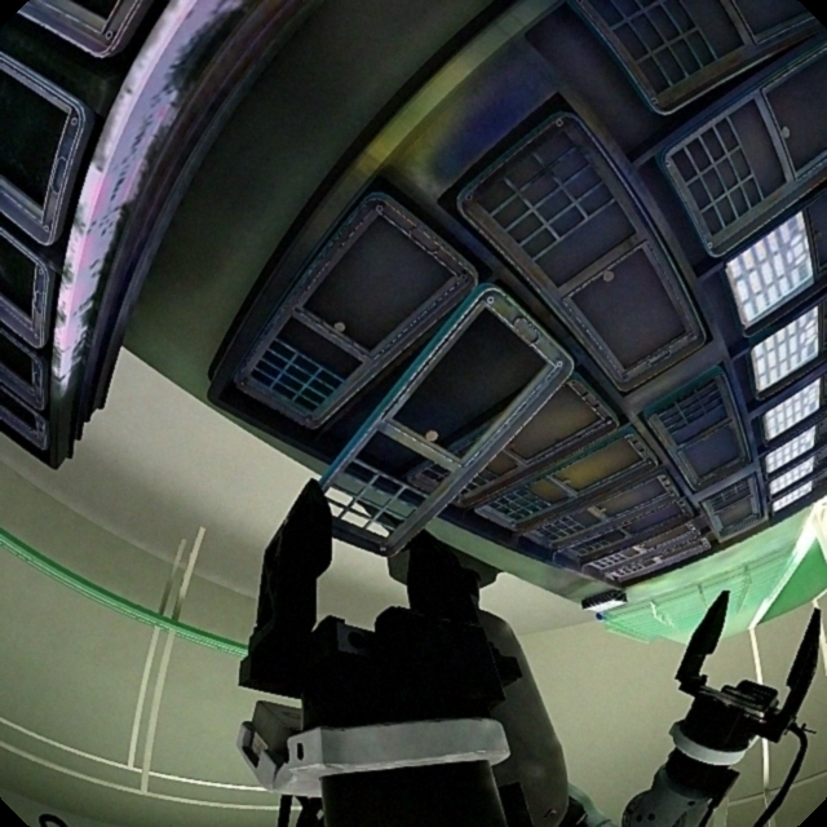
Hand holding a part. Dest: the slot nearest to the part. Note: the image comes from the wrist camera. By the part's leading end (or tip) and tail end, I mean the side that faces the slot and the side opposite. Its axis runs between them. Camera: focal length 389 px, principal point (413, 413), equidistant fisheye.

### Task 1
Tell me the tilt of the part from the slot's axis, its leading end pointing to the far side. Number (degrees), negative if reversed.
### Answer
+18
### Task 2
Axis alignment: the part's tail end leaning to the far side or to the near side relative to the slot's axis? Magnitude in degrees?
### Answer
18 degrees to the near side
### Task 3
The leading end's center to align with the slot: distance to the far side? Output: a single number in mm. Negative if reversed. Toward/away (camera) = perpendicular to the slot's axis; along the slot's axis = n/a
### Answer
+15
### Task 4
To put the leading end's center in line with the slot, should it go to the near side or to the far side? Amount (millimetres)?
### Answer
15 mm to the far side
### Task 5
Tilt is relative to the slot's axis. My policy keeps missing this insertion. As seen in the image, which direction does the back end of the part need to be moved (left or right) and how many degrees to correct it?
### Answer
Left, 14 degrees
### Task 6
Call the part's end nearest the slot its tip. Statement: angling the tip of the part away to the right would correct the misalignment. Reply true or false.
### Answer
true
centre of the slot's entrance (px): (436, 403)
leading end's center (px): (427, 438)
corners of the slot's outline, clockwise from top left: (318, 438), (499, 277), (583, 360), (398, 478)
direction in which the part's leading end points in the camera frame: [-0.18, -0.50, 0.85]
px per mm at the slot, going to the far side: 1.4
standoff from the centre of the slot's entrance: 35 mm
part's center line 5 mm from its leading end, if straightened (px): (427, 448)
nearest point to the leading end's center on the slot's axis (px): (434, 458)
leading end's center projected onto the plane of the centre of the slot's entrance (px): (430, 382)
